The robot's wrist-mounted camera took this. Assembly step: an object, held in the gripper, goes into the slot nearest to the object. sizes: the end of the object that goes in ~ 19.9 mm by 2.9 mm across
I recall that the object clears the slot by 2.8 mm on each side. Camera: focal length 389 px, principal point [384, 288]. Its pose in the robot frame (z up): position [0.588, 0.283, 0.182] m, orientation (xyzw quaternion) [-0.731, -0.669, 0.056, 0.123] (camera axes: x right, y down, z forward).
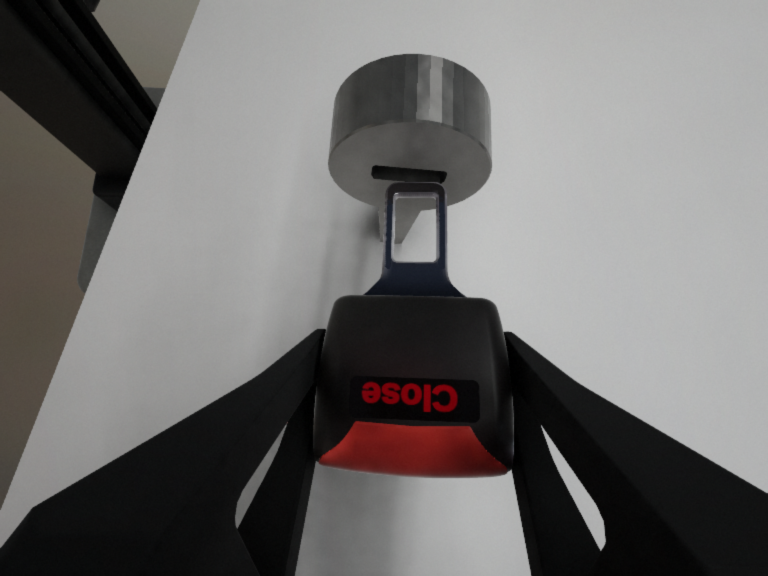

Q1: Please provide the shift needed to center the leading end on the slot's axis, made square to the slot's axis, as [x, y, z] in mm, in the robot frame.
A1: [-0.3, -2.1, -3.9]
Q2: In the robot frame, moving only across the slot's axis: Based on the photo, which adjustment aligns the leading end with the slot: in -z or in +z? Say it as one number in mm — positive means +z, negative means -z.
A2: -3.9
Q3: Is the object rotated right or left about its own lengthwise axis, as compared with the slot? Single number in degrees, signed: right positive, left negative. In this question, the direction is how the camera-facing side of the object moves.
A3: -8
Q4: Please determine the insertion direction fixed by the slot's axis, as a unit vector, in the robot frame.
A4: [-0.99, 0.15, 0.00]
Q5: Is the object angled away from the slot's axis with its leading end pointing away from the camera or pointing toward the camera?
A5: away
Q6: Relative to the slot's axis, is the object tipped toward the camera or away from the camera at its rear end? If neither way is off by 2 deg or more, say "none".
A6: toward
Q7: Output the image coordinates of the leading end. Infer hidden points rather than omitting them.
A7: [416, 183]
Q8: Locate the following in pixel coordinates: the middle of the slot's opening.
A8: [408, 175]
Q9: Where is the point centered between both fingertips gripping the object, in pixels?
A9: [412, 346]
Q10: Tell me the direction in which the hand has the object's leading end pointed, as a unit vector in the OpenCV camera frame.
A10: [0.04, -0.95, 0.31]
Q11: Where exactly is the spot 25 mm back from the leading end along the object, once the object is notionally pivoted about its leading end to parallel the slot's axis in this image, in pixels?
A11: [413, 255]
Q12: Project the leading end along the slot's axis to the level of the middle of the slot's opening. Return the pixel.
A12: [416, 169]
